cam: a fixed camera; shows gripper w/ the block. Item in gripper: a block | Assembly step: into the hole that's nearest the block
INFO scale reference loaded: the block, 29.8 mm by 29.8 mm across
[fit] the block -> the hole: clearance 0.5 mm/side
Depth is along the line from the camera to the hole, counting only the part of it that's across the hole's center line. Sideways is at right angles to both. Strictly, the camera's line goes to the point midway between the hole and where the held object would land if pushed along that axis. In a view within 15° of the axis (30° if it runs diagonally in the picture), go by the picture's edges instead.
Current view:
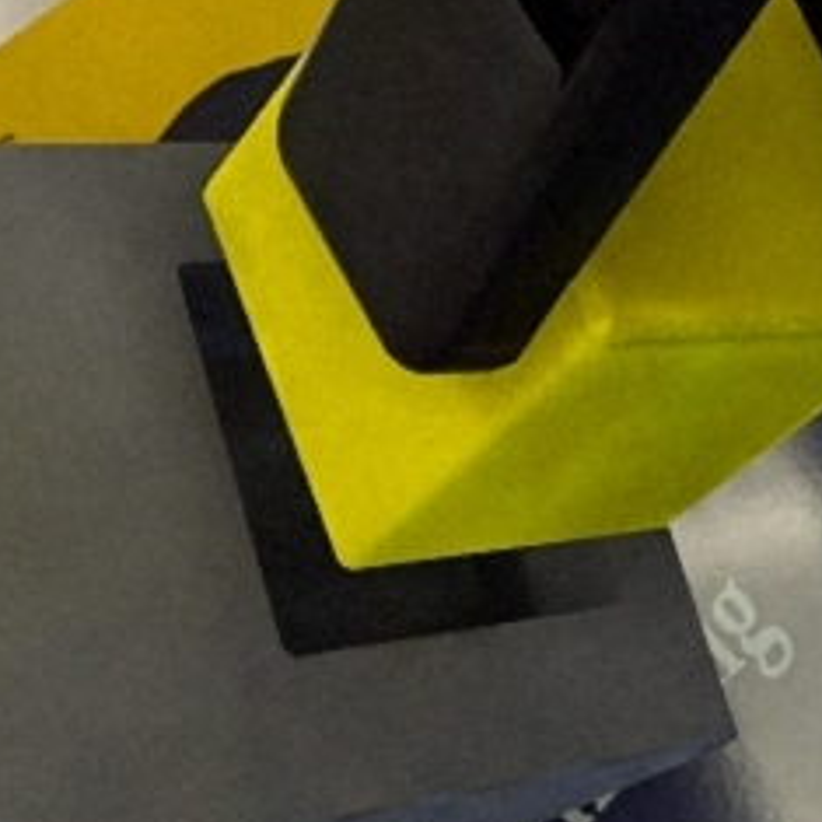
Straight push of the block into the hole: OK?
Not yet. Tilt the block's tail end 3° down in the image and 6° towards the camera, pivoting on its leading end. Move the block 2.6 mm down in the image and 0.9 mm away from the camera. Then push it straight in.

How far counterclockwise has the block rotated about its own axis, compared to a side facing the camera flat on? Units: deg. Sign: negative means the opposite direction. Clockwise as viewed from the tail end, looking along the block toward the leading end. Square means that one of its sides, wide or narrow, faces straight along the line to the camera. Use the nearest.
-31

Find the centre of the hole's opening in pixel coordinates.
(407, 438)

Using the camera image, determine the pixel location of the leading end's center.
(437, 367)

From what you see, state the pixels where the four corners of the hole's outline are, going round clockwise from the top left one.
(174, 262), (512, 249), (626, 604), (285, 658)

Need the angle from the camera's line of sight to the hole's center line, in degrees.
39

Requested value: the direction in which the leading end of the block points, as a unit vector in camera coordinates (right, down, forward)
[-0.48, 0.42, 0.77]

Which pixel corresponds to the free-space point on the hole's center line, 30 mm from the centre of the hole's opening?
(638, 249)

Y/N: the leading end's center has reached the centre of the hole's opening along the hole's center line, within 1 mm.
no

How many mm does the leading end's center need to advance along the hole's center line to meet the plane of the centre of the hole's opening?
9.0 mm

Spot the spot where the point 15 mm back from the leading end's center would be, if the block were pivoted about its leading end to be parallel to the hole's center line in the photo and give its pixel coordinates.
(551, 268)

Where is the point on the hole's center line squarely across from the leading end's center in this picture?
(468, 388)

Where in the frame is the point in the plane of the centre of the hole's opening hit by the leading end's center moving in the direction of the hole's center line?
(378, 418)
